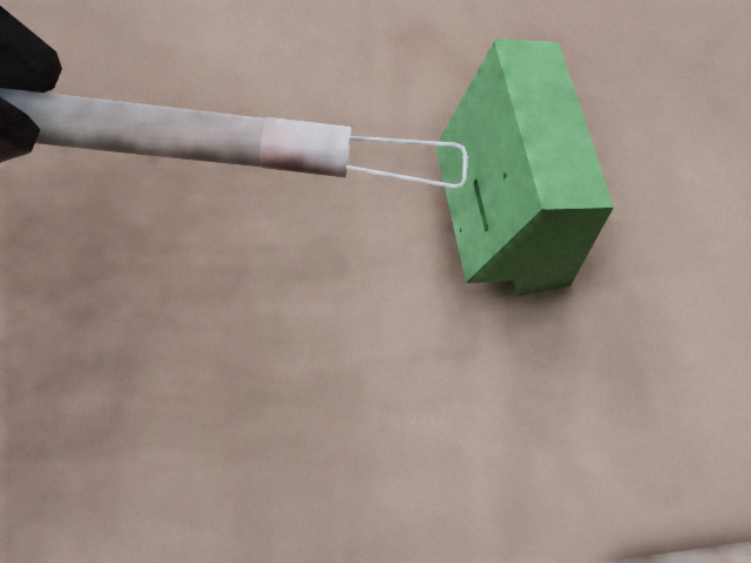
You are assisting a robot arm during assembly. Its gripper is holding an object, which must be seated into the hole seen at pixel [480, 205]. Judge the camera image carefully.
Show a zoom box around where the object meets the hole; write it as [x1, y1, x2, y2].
[300, 30, 530, 260]
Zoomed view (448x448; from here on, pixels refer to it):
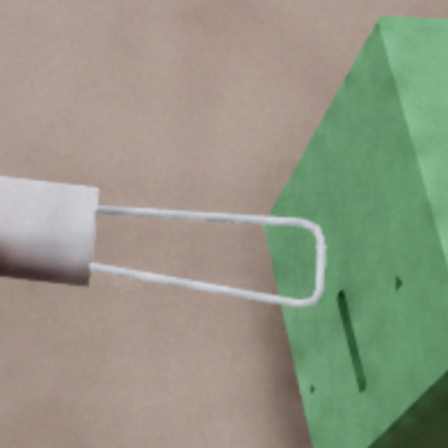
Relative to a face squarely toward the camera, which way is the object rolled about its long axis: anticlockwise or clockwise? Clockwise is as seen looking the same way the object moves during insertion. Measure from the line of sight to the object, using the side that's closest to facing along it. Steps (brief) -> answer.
Across its leading end, its midline runs from (323, 304) to (326, 227)
Square to the camera, that would run from (318, 311) to (331, 218)
So it's rolled about 34° anticlockwise
Final answer: Anticlockwise
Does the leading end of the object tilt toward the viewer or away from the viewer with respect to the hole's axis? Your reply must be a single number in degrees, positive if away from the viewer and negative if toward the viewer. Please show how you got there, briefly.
If it were straight, the object would be seen about 65° from end-on
It's seen about 81° from end-on
Its back end leans 81 - 65 = 16° away from the viewer, so its leading end points toward the viewer
Final answer: -16
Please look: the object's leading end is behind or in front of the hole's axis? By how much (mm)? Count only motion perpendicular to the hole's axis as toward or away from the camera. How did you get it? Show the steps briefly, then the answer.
Leading end at (324, 265), hole at (351, 340)
Gap along the axis ≈ 2.0 mm
Pushed straight in, it lands at (340, 265)
Its miss has a component of 12.3 px away from the viewer
Scale that way ≈ 3.66 px/mm
Offset = 12.3 / 3.66 = 3.4 mm
Final answer: 3.4 mm behind
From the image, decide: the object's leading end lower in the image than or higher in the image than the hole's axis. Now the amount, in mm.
9.1 mm higher
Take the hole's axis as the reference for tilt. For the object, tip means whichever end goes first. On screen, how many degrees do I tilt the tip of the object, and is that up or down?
7°, up
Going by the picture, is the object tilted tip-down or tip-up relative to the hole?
tip-down
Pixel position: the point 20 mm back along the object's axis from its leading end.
(163, 247)
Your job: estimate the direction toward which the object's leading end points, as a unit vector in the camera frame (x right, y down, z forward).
[0.99, 0.10, 0.03]
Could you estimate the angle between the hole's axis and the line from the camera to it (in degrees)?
63
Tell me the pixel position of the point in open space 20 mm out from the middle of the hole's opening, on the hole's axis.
(195, 344)
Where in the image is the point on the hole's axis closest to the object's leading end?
(336, 341)
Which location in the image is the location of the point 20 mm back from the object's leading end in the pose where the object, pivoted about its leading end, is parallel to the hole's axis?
(169, 266)
